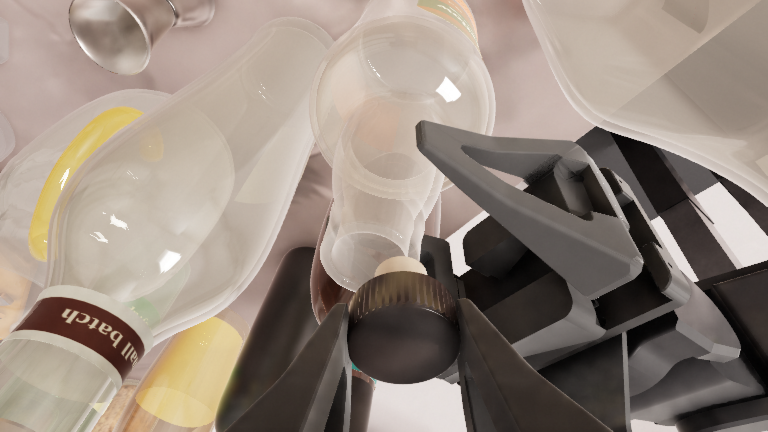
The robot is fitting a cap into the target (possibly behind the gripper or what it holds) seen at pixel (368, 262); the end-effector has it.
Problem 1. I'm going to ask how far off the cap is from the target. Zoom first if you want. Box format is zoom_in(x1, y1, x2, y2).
zoom_in(260, 140, 540, 420)
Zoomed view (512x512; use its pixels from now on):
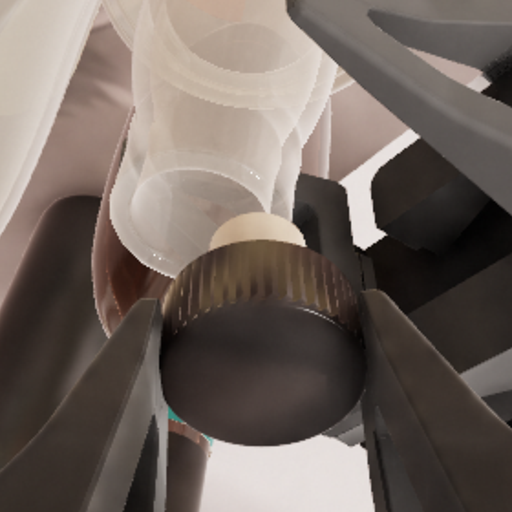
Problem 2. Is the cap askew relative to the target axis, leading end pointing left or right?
left
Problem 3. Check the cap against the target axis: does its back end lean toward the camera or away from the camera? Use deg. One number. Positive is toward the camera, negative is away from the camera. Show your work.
If it were straight, the cap would be seen about 47° from end-on
It's seen about 39° from end-on
Its back end leans 47 - 39 = 8° toward the camera, so its leading end points away from the camera
Final answer: 8
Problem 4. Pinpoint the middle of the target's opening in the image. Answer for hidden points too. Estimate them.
(198, 224)
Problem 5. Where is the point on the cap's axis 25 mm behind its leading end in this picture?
(262, 367)
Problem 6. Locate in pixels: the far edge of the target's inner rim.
(191, 270)
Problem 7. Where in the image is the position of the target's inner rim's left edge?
(128, 212)
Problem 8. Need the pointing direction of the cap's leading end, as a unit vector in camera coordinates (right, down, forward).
[0.01, -0.52, 0.85]
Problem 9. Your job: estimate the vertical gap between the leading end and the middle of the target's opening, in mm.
2.7 mm
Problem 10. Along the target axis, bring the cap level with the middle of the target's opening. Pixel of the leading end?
(258, 235)
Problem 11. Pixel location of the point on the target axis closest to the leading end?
(195, 236)
